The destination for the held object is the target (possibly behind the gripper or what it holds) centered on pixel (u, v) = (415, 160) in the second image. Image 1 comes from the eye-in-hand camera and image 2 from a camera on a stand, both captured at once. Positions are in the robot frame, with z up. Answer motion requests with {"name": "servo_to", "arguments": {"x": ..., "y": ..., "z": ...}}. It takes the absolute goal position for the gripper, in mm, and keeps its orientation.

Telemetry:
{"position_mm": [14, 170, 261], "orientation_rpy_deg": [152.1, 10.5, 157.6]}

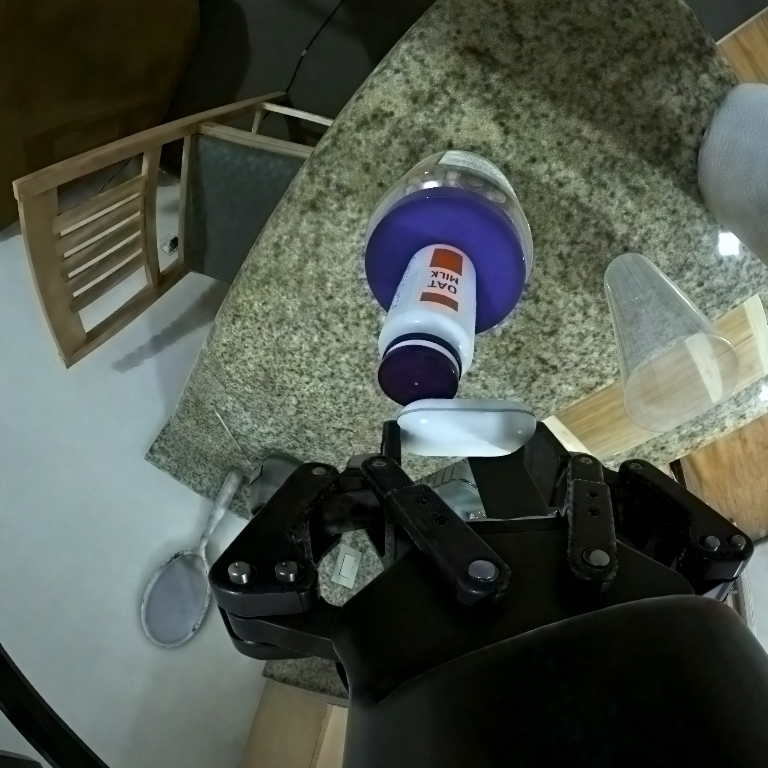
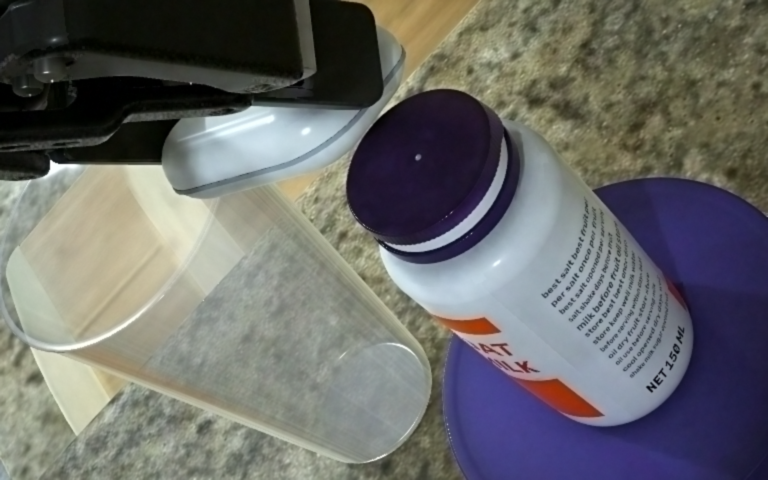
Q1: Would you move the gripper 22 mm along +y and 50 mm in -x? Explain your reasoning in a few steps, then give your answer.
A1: Now at [14, 170, 261]
Move by [-50, 22, 0]
x: 14 - 50 = -36
y: 170 + 22 = 192
z: 261 + 0 = 261
Answer: {"name": "servo_to", "arguments": {"x": -36, "y": 192, "z": 261}}

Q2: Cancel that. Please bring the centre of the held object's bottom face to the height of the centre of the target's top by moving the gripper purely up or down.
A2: {"name": "servo_to", "arguments": {"x": 14, "y": 170, "z": 249}}
